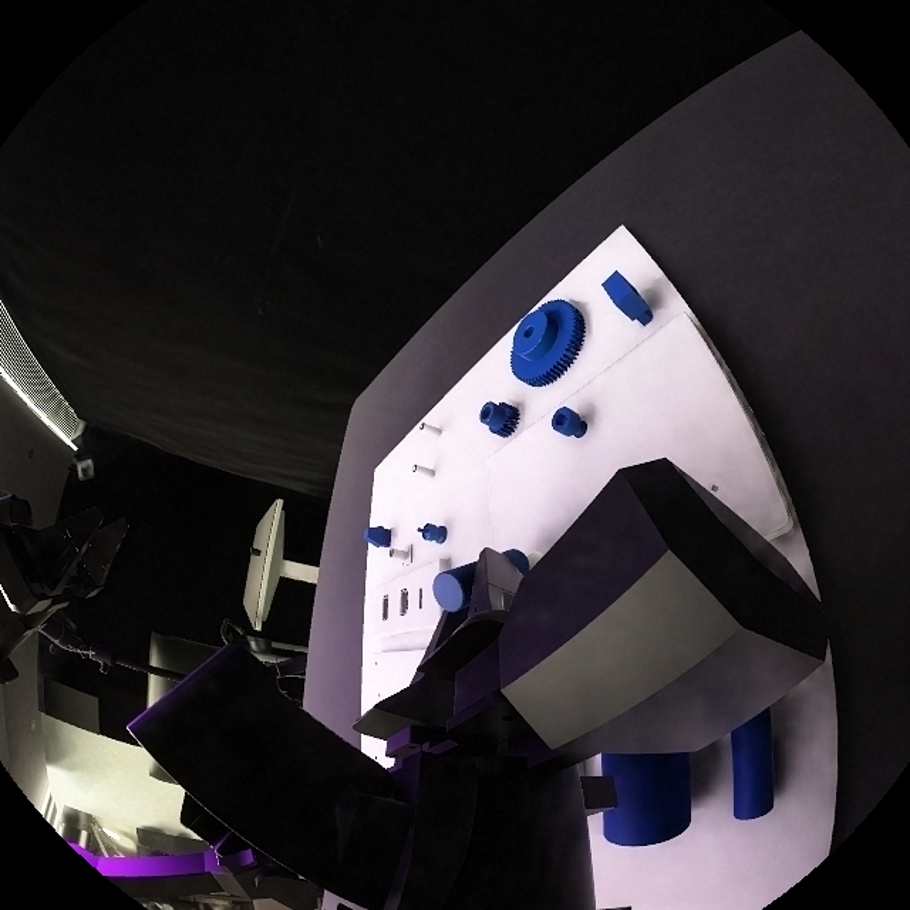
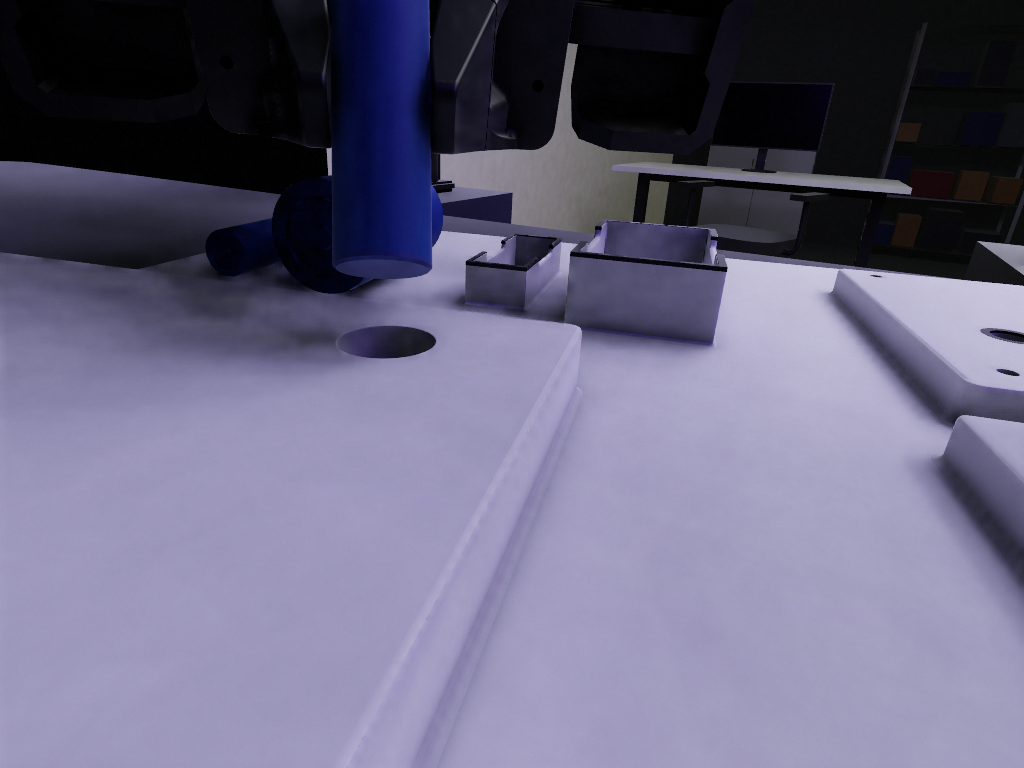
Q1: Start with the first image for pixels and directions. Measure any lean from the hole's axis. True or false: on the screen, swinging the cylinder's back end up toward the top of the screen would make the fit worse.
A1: False
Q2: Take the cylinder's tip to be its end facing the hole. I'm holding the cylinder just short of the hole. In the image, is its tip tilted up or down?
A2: Up
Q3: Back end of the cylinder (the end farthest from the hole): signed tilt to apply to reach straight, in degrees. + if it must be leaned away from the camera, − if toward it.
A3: 18°
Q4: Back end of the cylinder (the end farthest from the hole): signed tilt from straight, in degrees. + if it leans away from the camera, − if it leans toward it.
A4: -18°
